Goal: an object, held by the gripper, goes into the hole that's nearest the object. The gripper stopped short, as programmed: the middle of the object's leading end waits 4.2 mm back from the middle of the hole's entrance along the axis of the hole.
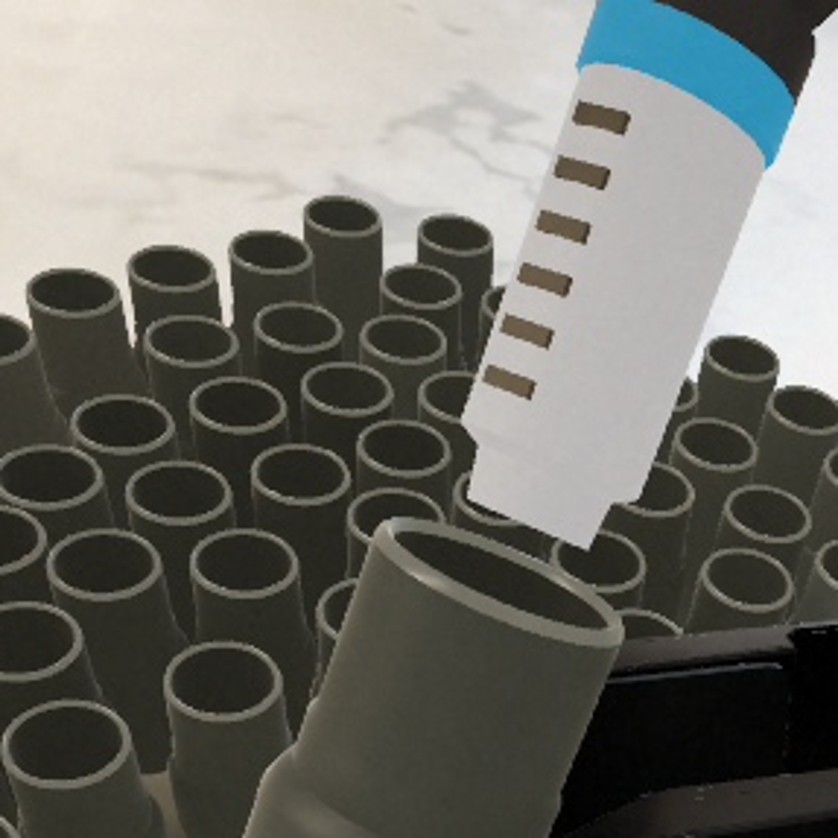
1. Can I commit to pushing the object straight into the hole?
No. Swing the object's tail end 9.3° toward the viewer, pivoting on its leading end. Then push it straight in.
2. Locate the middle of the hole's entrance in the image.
(506,574)
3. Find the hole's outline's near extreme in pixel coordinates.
(496,599)
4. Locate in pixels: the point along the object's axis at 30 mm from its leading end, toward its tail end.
(673,122)
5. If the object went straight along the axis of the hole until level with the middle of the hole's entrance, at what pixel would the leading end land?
(508,575)
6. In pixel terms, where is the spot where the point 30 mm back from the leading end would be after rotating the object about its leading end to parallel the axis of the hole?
(681,109)
